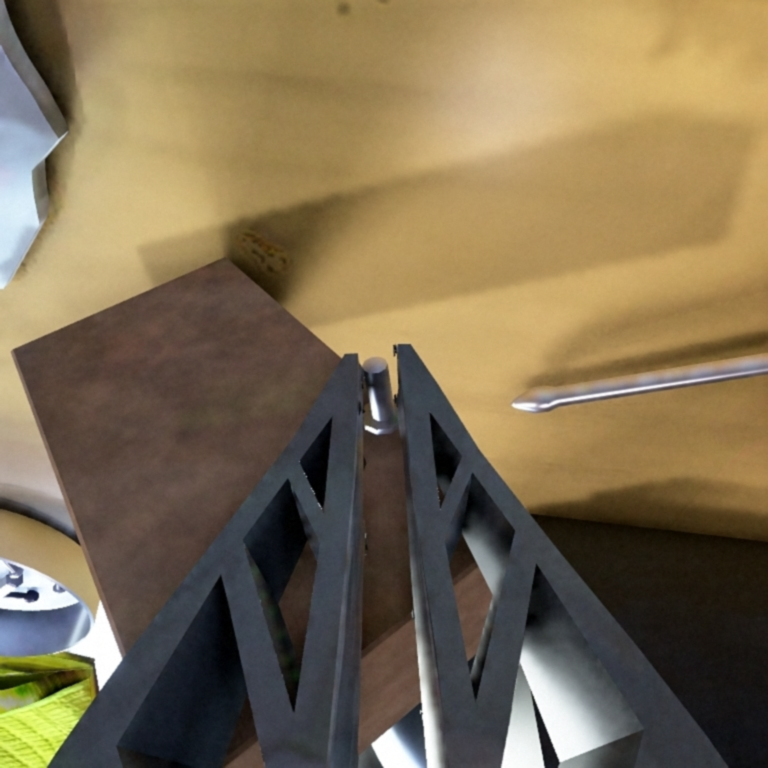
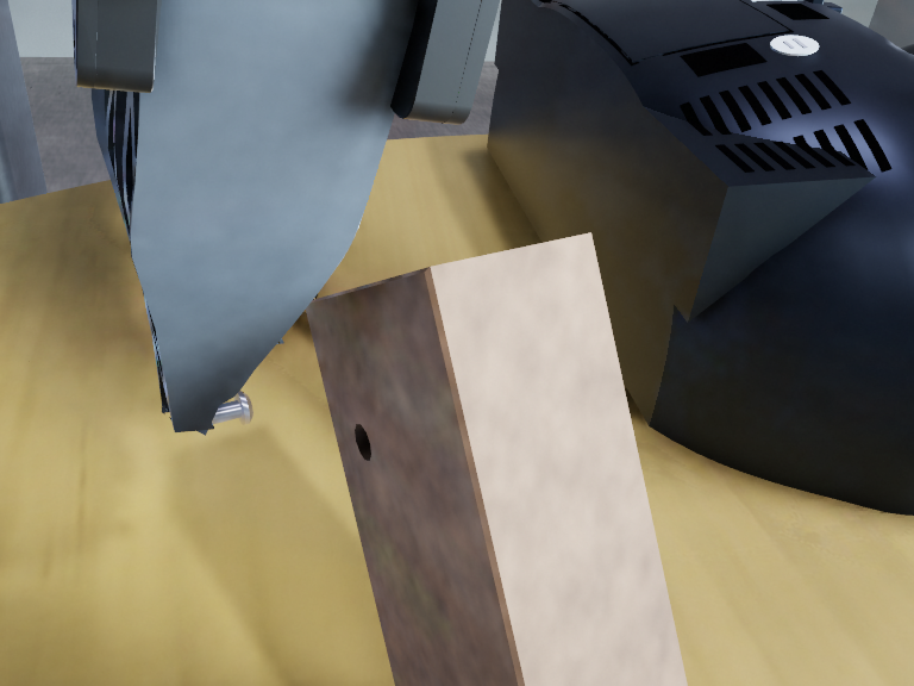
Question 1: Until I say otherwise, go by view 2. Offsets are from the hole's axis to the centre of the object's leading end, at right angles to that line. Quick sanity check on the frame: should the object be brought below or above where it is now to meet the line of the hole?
Below
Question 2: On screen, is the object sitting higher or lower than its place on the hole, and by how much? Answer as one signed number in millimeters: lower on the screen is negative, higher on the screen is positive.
+10.4 mm
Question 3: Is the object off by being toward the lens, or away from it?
Away from the lens, 0.9 mm.
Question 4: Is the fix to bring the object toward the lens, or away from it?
Toward the lens, 0.9 mm.
